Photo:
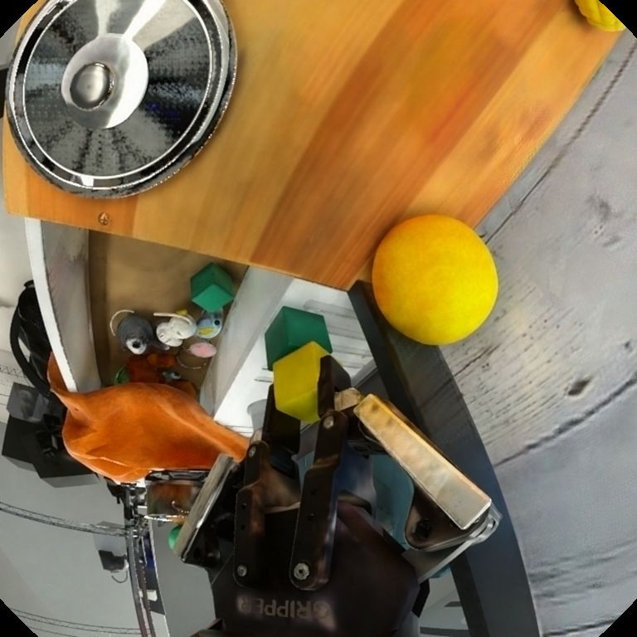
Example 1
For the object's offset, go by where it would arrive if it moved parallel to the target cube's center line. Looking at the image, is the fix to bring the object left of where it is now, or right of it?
The fix is to bring it left.
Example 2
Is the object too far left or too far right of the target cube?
right
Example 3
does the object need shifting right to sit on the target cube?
no
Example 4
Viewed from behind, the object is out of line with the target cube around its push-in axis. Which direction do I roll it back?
Counterclockwise
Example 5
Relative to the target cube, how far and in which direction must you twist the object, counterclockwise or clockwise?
Twist it 24° counterclockwise.
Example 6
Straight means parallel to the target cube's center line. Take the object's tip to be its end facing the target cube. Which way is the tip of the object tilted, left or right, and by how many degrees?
Right, 4 degrees
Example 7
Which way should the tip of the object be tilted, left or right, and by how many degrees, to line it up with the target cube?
Left, 4 degrees
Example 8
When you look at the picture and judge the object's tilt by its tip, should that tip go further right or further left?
The tip should go further left.
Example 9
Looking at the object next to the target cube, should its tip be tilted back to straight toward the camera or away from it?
Its tip should be tilted back toward the camera.
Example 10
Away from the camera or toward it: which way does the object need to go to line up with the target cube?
away
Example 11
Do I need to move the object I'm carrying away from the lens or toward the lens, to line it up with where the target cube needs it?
I need to move it away from the lens.
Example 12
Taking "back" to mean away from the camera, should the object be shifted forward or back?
back
